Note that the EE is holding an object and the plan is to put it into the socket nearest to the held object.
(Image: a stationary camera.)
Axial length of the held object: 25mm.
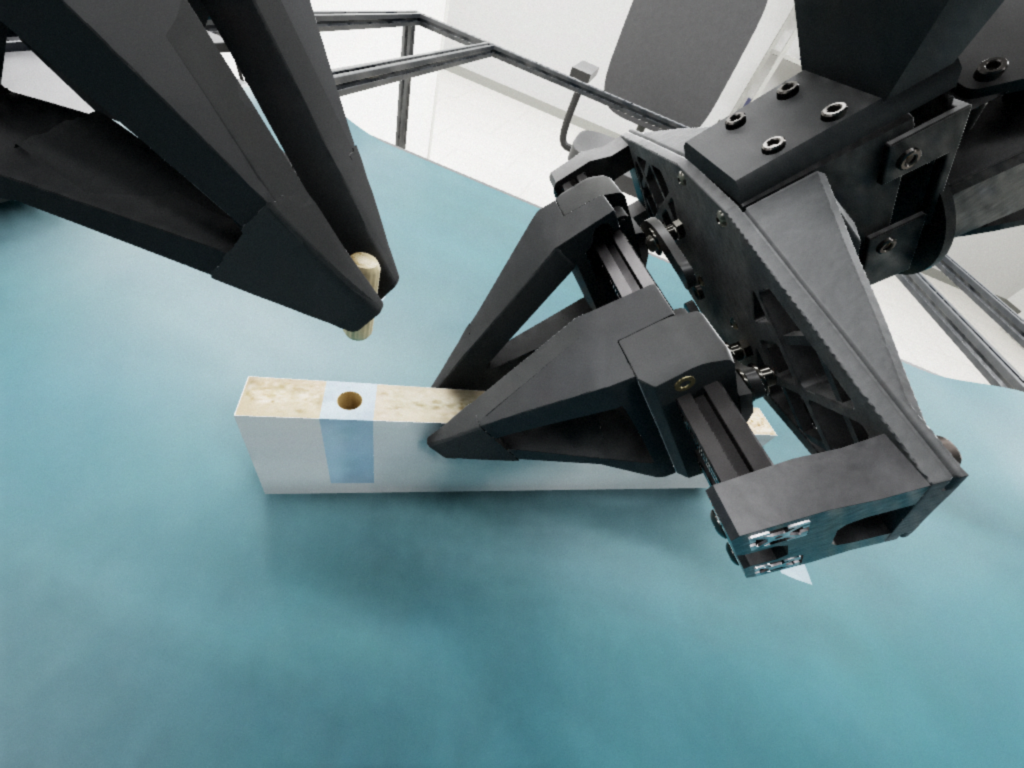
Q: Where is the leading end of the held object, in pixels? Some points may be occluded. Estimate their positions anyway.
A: [357, 332]
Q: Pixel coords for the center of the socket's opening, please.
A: [349, 400]
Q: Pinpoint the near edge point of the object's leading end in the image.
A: [357, 342]
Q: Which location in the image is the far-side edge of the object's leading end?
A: [357, 323]
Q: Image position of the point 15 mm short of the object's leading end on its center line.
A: [361, 291]
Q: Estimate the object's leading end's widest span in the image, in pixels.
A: 29
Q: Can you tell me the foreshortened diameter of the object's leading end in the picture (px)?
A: 19
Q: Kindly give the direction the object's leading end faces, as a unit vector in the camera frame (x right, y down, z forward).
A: [-0.34, 0.62, 0.71]
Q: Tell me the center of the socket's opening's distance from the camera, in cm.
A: 14.8 cm
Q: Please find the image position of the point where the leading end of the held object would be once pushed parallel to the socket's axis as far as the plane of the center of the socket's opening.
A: [357, 401]
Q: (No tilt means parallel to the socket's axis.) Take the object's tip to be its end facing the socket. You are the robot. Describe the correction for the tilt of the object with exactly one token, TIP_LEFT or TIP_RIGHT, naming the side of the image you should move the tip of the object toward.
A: TIP_RIGHT
